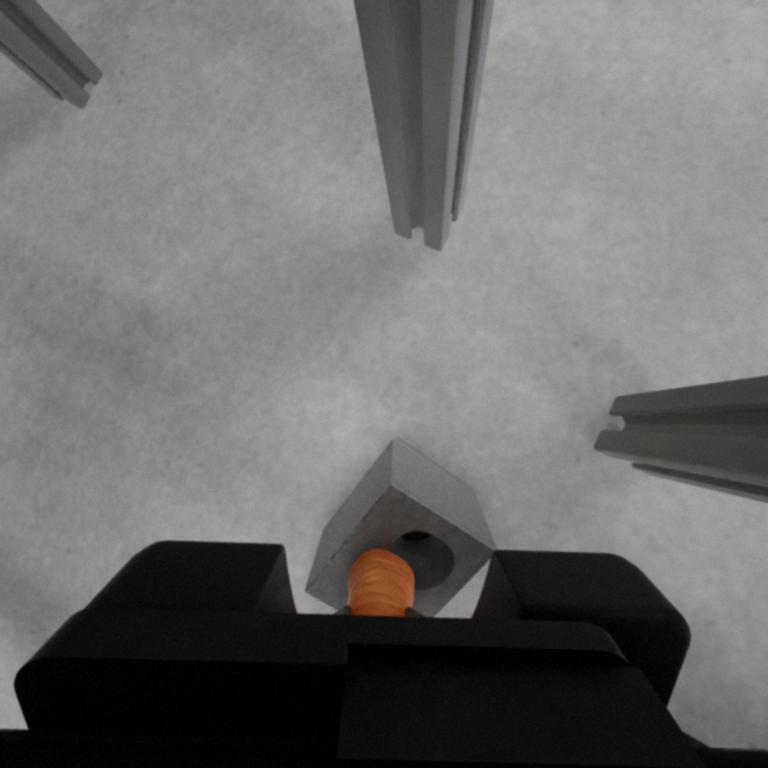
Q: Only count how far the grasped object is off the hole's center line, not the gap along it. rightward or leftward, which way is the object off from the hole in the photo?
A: leftward
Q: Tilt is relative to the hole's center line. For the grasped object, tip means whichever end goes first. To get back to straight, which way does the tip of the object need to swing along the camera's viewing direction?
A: Toward the camera
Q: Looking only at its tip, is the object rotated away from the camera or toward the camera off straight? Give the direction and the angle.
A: Away from the camera, 5.1°
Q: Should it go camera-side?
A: Yes.
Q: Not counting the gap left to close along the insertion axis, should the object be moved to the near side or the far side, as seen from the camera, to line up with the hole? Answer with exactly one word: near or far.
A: near
